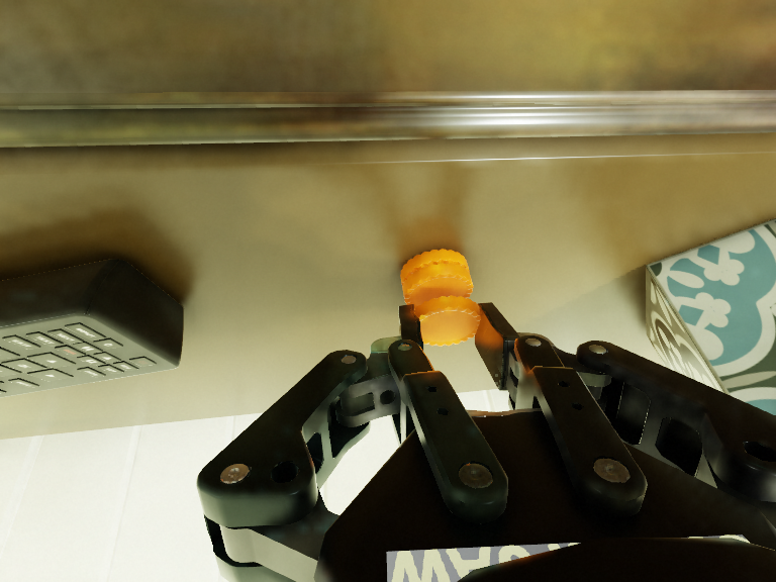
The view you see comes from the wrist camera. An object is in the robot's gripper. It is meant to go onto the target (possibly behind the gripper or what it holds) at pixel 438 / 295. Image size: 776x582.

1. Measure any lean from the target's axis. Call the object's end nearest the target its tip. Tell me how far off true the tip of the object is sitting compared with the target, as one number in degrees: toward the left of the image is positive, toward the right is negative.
-3°
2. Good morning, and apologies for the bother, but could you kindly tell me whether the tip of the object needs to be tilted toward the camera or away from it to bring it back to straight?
Toward
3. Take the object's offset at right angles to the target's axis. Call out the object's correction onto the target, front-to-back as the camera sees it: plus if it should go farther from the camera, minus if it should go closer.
-3 mm
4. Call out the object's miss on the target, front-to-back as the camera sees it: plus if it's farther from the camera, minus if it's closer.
+3 mm
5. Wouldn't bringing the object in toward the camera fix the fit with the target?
Yes
